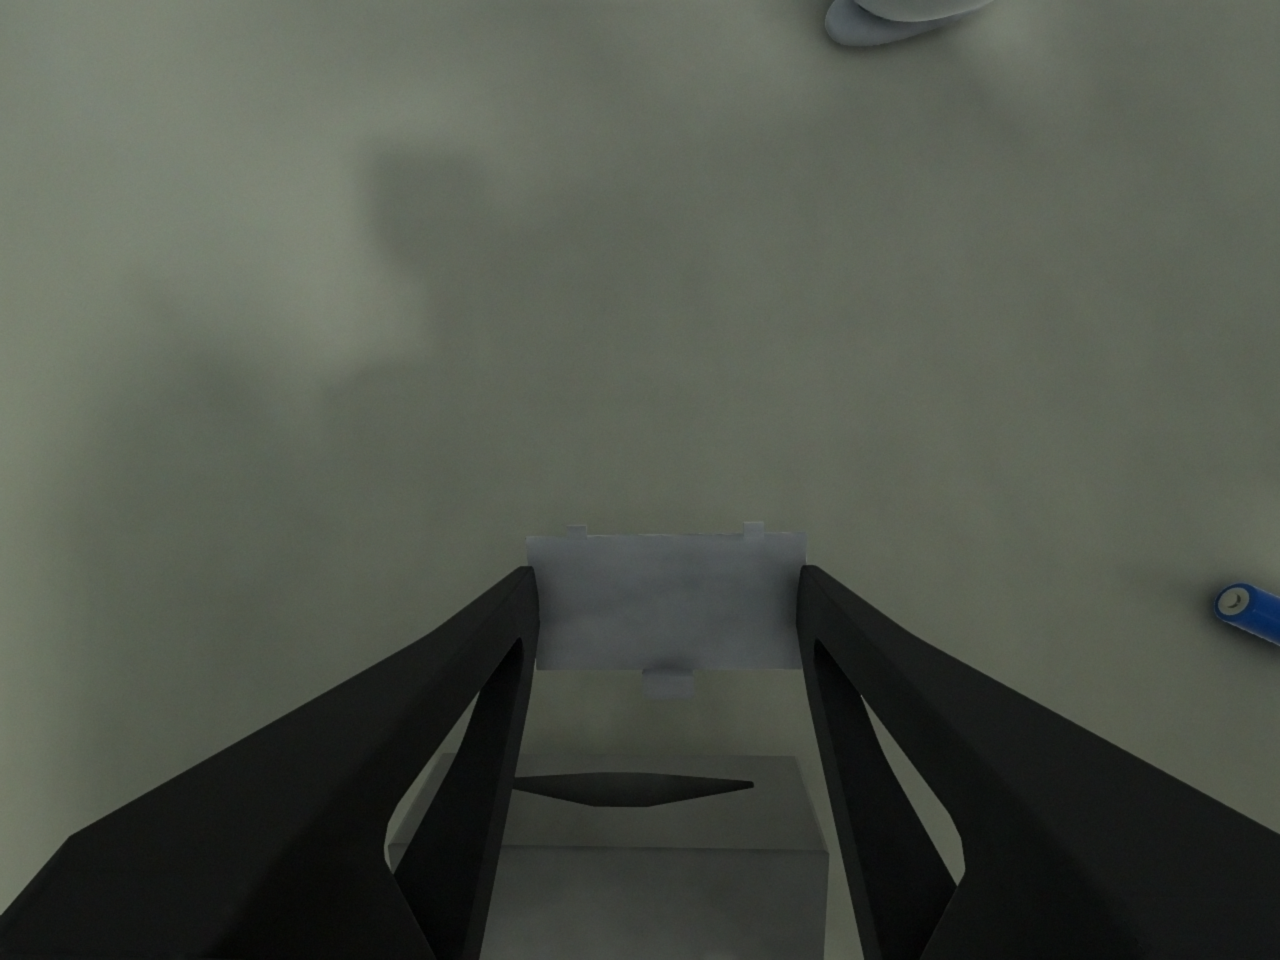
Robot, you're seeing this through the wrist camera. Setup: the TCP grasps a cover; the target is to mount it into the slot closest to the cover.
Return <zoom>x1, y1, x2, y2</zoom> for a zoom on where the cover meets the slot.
<zoom>380, 300, 1040, 960</zoom>
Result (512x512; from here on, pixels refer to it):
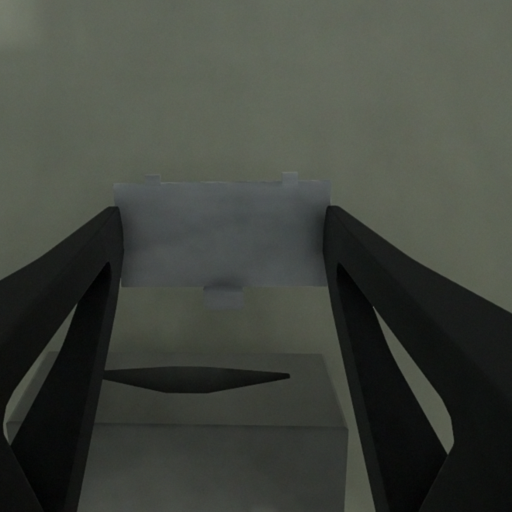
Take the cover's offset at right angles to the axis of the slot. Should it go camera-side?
No.
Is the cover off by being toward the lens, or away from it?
Toward the lens, 5.9 mm.
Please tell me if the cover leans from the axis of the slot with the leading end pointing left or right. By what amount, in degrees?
0 degrees
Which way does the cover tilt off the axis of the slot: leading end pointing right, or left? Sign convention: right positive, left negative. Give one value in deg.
0
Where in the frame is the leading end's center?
[223, 305]
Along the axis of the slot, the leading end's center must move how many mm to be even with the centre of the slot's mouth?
29.2 mm
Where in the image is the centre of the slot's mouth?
[187, 379]
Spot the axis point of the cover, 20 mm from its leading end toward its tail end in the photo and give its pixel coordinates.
[222, 239]
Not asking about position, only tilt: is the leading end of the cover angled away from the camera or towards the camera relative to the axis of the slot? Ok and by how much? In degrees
1 degree away
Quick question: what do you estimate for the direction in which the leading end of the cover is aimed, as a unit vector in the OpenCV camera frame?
[0.03, 0.97, 0.22]
